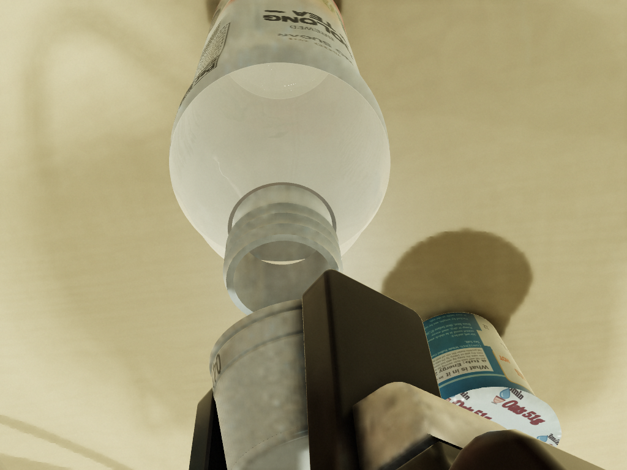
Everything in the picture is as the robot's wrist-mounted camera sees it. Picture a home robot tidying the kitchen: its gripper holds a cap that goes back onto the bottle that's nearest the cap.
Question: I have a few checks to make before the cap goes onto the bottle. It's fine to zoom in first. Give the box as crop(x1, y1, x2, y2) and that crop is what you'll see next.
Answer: crop(160, 160, 430, 430)
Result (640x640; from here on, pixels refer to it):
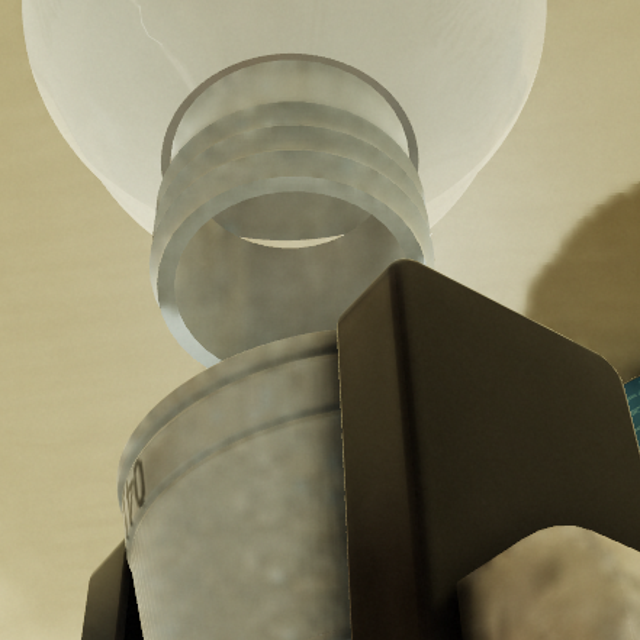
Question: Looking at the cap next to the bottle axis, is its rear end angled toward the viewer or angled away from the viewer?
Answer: away
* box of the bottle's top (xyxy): [156, 176, 428, 391]
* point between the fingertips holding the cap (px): [337, 465]
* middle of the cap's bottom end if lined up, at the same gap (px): [296, 449]
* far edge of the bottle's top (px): [297, 392]
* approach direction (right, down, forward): [-0.06, -0.55, 0.84]
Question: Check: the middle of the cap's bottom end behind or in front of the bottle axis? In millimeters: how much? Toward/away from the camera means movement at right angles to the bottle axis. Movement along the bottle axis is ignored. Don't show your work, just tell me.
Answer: 1 mm behind
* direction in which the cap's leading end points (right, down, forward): [-0.20, -0.70, 0.68]
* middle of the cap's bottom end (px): [320, 453]
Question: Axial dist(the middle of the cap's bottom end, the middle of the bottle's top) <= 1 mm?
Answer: no
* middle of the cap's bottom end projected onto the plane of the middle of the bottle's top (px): [314, 293]
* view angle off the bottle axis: 38 degrees
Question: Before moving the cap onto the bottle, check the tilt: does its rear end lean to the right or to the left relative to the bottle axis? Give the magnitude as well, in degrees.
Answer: 9 degrees right
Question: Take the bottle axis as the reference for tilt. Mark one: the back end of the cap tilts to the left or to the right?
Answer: right
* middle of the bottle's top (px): [293, 289]
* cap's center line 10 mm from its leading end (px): [345, 565]
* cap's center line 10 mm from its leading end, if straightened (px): [325, 549]
